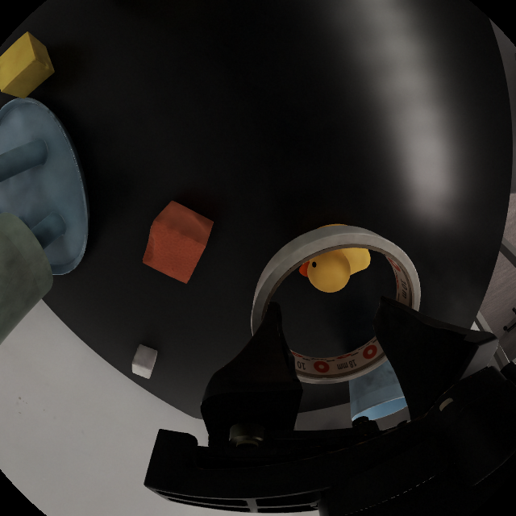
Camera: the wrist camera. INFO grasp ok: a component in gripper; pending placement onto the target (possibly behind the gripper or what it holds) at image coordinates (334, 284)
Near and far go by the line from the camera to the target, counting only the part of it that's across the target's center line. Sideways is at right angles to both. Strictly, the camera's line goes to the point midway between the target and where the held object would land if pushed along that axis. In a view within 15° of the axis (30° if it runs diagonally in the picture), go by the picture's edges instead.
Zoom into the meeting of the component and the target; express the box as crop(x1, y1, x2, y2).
crop(220, 150, 460, 390)
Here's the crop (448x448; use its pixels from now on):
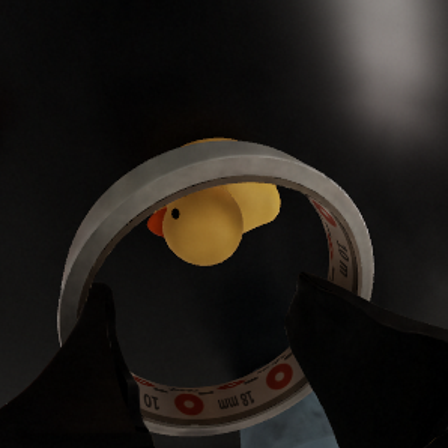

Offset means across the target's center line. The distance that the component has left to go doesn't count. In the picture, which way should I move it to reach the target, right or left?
right

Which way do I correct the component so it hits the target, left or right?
right

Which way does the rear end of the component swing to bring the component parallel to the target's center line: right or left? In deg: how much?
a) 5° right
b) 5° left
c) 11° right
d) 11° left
b

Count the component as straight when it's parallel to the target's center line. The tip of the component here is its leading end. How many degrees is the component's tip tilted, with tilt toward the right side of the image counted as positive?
-5°

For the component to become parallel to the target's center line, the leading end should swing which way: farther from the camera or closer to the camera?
closer

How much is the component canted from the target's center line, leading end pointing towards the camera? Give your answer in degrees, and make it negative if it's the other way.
-16

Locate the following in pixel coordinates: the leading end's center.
(214, 291)

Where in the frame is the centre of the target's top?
(212, 251)

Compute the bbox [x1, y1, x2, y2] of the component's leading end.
[63, 139, 346, 399]

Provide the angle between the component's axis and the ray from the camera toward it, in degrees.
34

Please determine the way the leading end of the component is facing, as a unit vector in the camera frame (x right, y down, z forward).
[0.06, -0.32, 0.95]

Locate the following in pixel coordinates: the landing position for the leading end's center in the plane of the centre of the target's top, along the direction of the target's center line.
(202, 253)

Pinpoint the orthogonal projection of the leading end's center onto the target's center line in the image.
(225, 289)
